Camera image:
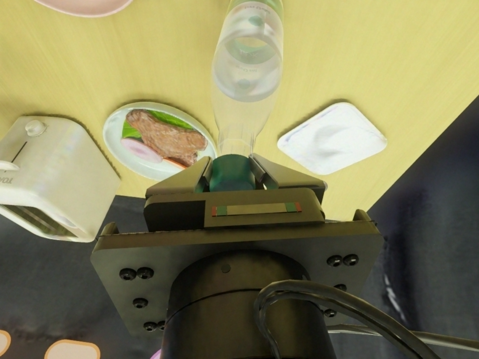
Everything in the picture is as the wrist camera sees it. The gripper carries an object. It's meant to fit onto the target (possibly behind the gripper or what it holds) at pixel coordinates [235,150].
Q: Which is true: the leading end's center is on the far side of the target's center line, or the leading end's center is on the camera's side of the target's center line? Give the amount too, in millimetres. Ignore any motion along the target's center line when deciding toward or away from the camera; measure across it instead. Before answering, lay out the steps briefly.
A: Leading end at (231, 169), target at (235, 150)
Gap along the axis ≈ 7.8 mm
Pushed straight on, it lands at (233, 160)
Its miss has a component of 9.9 px away from the camera
Scale that way ≈ 0.92 px/mm
Offset = 9.9 / 0.92 = 10.8 mm
=> Far side, 10.8 mm
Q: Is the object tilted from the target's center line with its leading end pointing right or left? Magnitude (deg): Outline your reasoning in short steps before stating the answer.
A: Leading end at (231, 169)
10 mm back along its center line: (232, 180)
If it were straight, that would be at (229, 180)
The difference has a component of 2.2 px right
At about 1.48 px/mm, that's 2.2 / 1.48 = 1.5 mm
Its rear end leans asin(1.5 / 10) = 9° that way, so its leading end points left
=> Left, 9 degrees
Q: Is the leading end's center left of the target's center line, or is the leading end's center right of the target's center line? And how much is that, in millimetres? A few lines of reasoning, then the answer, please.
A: Leading end at (231, 169), target at (235, 150)
Gap along the axis ≈ 7.8 mm
Pushed straight on, it lands at (233, 160)
Its miss has a component of 0.9 px left
Scale that way ≈ 1.43 px/mm
Offset = 0.9 / 1.43 = 0.6 mm
=> Left, 0.6 mm
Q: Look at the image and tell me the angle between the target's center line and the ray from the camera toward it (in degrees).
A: 49 degrees
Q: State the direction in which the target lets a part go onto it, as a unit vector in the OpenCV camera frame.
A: [0.10, -0.82, 0.57]
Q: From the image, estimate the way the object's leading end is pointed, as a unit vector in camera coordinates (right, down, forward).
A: [-0.05, -0.81, 0.59]
